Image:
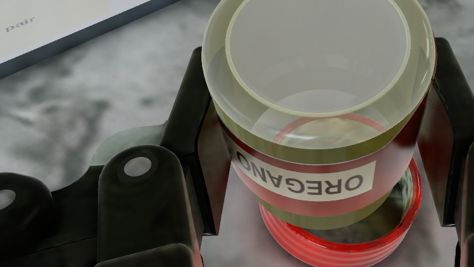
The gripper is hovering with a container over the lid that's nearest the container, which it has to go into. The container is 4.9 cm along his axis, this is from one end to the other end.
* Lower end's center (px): (321, 154)
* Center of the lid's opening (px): (344, 174)
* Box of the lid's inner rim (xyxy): [270, 114, 416, 243]
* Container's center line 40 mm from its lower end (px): (318, 62)
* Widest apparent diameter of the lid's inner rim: 151 px
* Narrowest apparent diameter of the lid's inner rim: 126 px
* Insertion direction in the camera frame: [-0.16, 0.61, 0.77]
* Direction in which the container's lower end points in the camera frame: [0.02, 0.53, 0.85]
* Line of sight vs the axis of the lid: 33 deg
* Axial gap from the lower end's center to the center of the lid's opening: 8 mm
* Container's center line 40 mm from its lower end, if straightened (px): (354, 47)
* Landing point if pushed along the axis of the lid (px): (316, 170)
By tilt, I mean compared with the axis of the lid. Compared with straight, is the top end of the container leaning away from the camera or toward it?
Toward
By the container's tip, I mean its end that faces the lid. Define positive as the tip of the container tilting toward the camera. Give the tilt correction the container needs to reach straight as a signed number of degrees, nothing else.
9
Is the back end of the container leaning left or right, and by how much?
Left, 8°
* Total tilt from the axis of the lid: 12 deg
